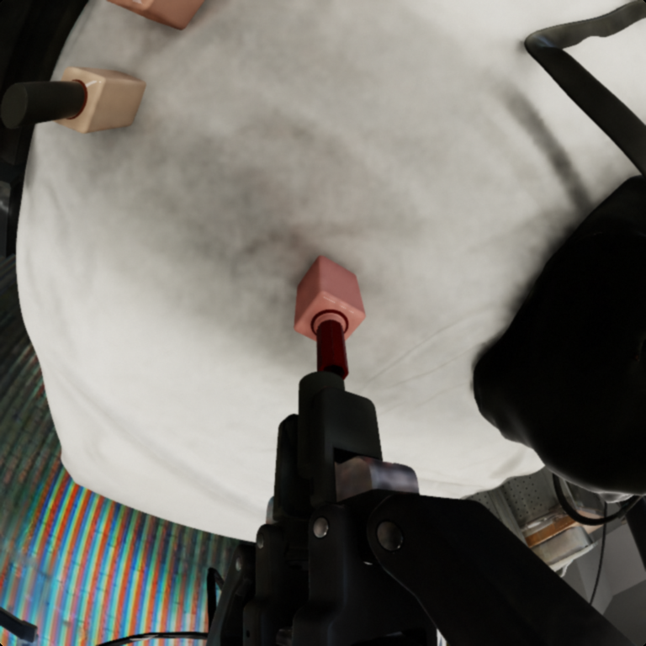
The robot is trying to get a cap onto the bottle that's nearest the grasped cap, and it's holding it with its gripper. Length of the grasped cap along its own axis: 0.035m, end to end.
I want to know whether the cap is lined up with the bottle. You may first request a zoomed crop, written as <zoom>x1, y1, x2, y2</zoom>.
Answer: <zoom>280, 340, 380, 440</zoom>
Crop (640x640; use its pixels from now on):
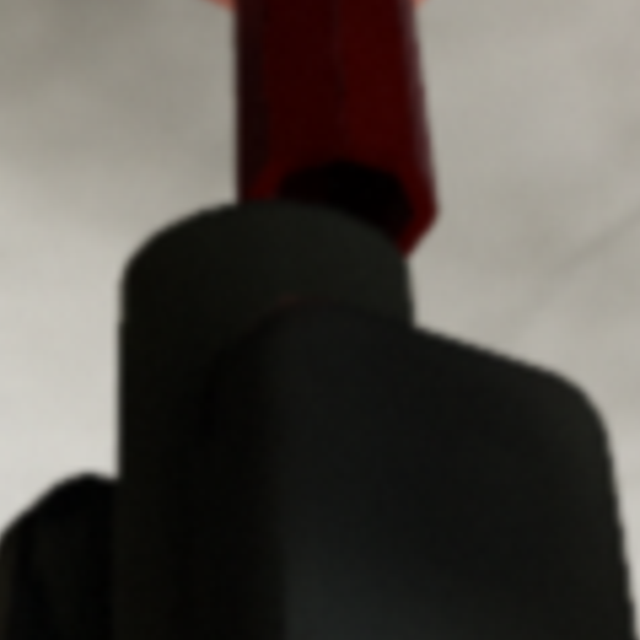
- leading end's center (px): (265, 289)
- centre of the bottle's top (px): (338, 214)
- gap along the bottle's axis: 10 mm
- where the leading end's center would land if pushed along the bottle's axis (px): (262, 169)
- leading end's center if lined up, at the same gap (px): (346, 333)
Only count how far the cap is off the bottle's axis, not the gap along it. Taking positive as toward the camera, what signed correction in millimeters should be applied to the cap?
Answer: -4 mm
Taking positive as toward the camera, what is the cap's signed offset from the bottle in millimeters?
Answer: +4 mm
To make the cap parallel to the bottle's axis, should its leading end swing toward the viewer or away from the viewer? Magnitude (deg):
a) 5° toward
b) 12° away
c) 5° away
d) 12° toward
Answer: c
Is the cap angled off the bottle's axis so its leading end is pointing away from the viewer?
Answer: no
